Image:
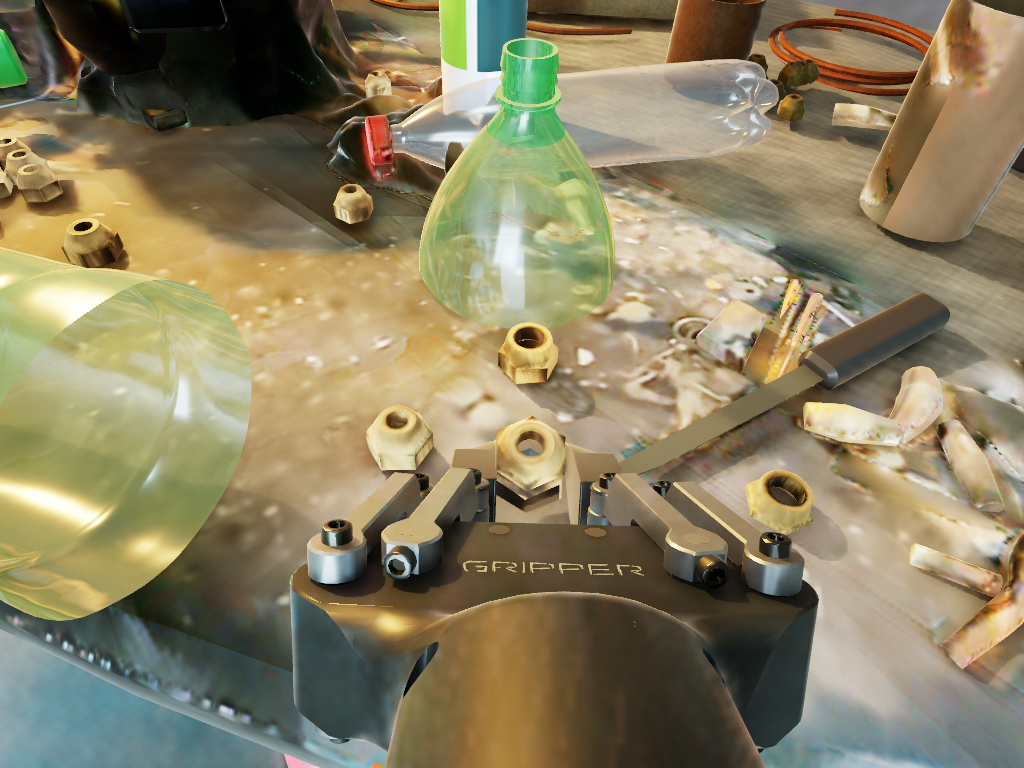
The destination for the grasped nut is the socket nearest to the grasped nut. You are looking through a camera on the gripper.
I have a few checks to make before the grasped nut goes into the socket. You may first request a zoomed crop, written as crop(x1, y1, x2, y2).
crop(460, 390, 620, 550)
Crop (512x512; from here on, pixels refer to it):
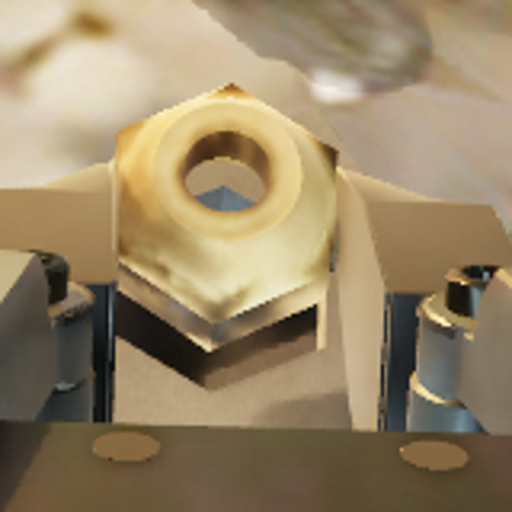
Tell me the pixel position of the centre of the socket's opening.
[217, 284]
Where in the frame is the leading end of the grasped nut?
[218, 233]
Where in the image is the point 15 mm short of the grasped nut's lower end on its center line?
[225, 183]
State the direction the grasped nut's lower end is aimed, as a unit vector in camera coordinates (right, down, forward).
[-0.03, 0.46, 0.89]
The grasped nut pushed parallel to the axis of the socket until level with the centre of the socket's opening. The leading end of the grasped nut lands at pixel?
[211, 305]
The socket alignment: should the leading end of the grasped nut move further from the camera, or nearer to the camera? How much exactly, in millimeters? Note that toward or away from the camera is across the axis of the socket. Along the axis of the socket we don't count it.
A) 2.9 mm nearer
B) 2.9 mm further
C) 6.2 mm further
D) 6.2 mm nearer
B
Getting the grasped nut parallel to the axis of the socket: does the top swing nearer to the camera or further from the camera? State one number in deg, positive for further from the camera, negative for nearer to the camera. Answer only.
16
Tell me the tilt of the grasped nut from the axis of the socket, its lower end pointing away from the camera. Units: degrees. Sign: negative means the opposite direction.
16
